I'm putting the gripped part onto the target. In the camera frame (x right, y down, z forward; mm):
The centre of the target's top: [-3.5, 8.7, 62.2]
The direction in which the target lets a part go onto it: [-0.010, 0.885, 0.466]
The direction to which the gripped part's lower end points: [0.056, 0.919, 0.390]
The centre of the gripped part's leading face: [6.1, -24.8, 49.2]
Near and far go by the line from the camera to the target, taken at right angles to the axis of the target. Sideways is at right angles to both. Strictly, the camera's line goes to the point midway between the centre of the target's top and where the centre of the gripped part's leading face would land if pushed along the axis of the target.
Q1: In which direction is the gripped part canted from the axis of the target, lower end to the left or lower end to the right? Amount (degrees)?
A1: Right, 4 degrees
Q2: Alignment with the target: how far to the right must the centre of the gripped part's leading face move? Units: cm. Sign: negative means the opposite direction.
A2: -0.91
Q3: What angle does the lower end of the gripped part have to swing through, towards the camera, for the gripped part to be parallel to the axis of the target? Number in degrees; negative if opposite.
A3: -5
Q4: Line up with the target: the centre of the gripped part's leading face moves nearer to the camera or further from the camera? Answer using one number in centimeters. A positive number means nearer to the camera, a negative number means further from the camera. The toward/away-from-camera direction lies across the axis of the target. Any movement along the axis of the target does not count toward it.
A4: 0.44
